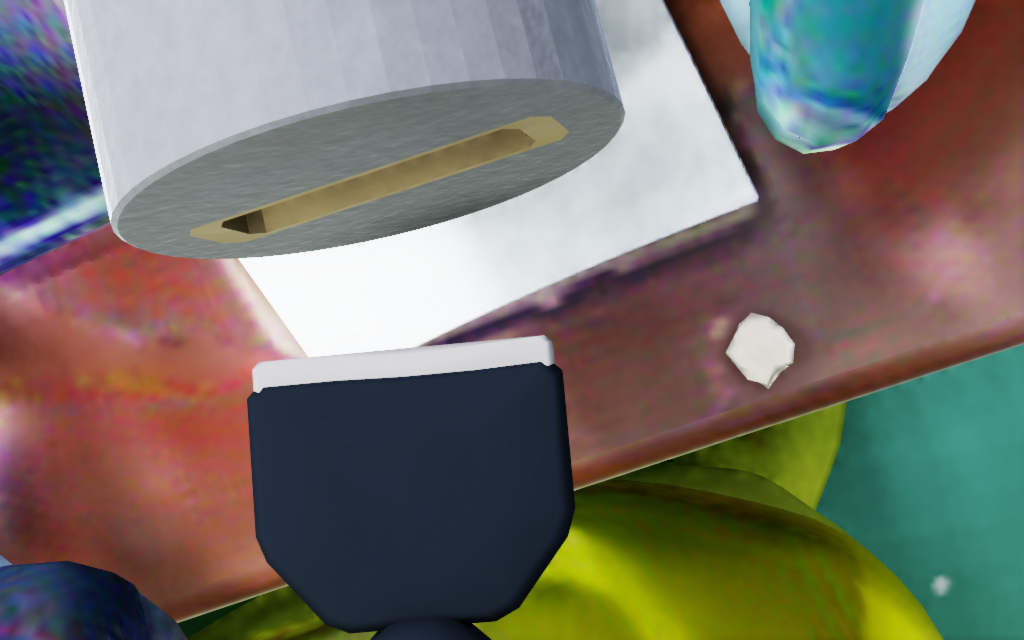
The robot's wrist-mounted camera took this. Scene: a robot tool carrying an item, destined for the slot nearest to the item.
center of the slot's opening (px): (376, 184)
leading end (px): (404, 350)
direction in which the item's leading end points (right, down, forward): [-0.09, -0.99, 0.11]
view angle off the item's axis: 85 degrees
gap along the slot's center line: 23.7 mm
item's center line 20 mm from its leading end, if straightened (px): (437, 489)
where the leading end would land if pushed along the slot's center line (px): (366, 191)
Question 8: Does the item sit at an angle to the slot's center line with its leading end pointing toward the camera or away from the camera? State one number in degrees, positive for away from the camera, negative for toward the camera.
-1
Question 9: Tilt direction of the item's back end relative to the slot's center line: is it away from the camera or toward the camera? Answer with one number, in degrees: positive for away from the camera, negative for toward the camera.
1
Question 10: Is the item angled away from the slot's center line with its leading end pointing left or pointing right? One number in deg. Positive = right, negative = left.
9
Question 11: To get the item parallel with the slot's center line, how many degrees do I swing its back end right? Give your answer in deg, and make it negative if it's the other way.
9
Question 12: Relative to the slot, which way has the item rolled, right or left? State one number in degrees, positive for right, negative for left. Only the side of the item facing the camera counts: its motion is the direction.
14
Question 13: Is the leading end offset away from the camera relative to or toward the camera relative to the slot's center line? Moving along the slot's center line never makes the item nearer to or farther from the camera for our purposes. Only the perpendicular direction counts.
away
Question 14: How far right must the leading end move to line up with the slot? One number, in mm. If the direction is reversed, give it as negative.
1.7
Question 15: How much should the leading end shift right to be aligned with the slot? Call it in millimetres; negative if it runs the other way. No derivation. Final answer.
1.7
